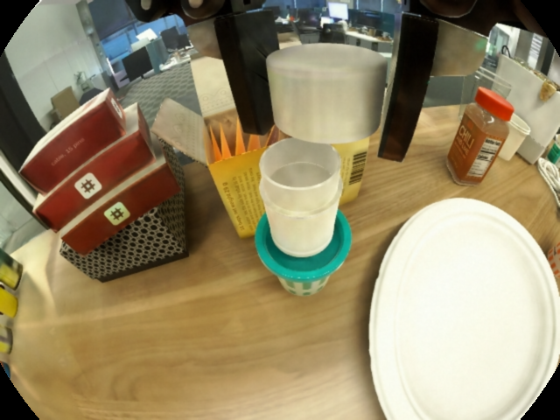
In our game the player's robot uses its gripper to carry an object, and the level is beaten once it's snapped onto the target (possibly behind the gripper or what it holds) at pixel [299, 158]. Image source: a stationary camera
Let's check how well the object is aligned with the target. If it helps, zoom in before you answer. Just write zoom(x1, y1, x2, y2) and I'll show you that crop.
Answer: zoom(180, 30, 440, 290)
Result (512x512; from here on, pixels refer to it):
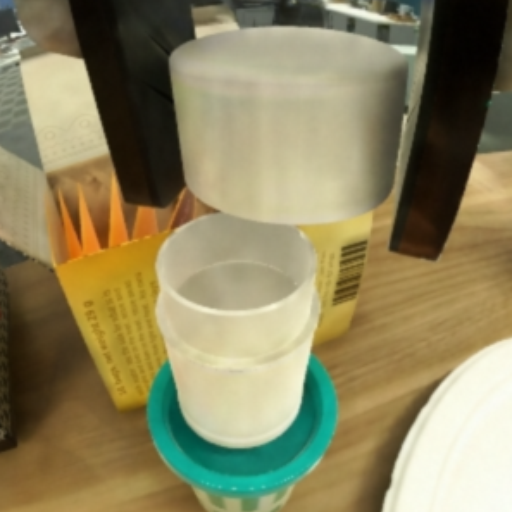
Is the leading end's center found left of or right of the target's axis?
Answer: right
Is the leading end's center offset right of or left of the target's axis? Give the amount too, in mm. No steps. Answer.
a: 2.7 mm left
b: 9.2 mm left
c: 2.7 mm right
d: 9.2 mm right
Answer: d
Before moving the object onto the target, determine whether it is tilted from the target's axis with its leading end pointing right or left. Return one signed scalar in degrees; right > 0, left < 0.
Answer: 0.7
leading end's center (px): (289, 166)
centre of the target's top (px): (235, 254)
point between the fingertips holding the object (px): (285, 201)
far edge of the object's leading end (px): (283, 127)
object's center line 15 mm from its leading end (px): (288, 75)
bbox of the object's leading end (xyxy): [184, 127, 393, 225]
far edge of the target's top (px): (238, 209)
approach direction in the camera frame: [0.10, 0.61, 0.79]
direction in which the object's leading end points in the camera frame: [0.12, 0.61, 0.78]
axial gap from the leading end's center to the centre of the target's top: 18.0 mm
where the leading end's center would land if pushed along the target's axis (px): (286, 254)
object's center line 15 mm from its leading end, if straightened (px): (289, 75)
